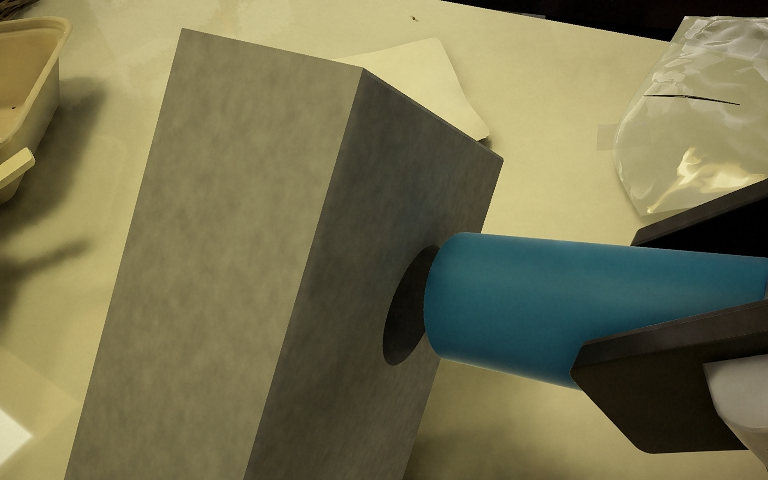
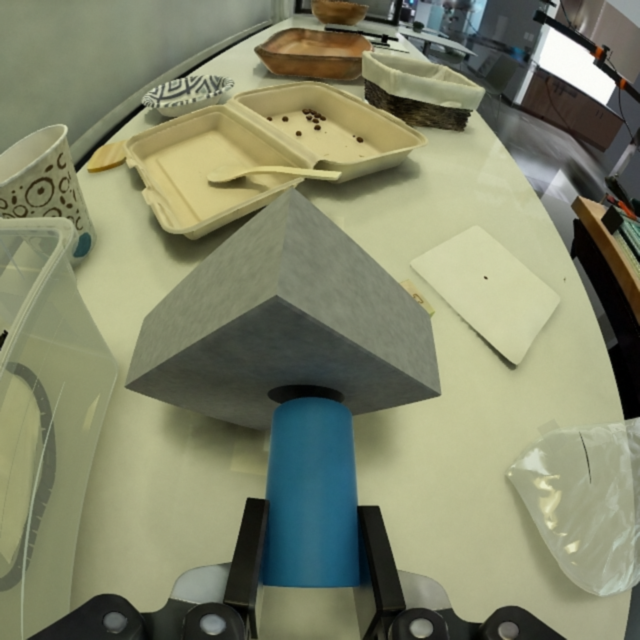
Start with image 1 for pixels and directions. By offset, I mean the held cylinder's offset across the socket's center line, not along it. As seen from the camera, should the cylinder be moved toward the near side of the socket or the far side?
far
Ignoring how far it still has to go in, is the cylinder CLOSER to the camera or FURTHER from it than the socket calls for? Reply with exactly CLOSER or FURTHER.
CLOSER
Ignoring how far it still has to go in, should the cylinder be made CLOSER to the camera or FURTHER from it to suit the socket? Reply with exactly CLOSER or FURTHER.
FURTHER
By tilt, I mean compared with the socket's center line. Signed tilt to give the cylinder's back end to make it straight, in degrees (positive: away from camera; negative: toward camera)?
+13.2°
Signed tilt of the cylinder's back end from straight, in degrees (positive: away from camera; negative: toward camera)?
-13.2°
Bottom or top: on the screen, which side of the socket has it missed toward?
top
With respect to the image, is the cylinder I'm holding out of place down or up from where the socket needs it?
up
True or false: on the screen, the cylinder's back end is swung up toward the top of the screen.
True
